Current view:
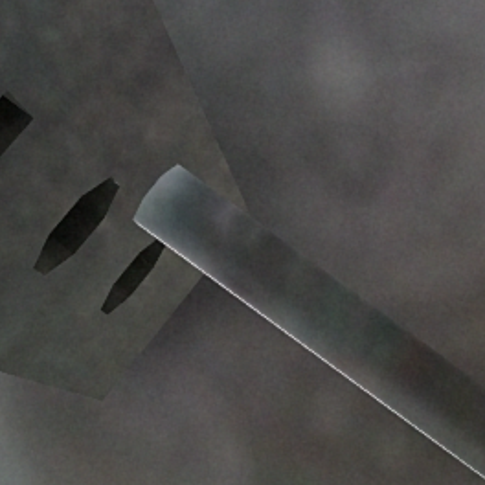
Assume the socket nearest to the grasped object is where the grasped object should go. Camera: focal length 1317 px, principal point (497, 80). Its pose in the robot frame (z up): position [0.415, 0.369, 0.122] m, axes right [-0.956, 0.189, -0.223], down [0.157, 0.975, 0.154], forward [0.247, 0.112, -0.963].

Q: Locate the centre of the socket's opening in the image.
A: (77, 226)
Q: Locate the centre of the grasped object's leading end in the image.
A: (157, 194)
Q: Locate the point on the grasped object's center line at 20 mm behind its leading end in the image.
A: (409, 377)
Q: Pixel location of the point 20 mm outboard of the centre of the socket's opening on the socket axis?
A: (318, 408)
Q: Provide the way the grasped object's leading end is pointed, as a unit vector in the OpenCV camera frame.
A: [-0.82, -0.57, 0.10]
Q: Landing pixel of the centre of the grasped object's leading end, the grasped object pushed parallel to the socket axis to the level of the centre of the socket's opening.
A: (114, 161)
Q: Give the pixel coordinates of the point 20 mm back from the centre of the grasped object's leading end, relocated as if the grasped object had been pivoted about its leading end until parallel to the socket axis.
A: (406, 380)
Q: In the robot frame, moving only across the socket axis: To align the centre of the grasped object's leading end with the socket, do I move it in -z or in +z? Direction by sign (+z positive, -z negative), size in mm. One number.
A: 0
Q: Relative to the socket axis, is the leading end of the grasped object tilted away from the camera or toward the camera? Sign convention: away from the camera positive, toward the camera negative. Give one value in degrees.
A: 0
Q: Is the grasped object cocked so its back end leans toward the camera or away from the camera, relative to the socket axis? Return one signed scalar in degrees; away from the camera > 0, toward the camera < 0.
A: 0
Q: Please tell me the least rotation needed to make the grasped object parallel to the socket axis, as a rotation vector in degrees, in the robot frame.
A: [0, 0, -1]
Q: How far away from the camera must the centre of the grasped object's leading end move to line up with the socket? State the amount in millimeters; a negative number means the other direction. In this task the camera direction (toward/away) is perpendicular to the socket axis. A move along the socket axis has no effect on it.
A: 3
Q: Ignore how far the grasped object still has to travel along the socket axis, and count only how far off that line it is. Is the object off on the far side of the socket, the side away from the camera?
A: No
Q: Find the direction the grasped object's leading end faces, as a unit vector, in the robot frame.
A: [0.72, -0.70, 0.00]
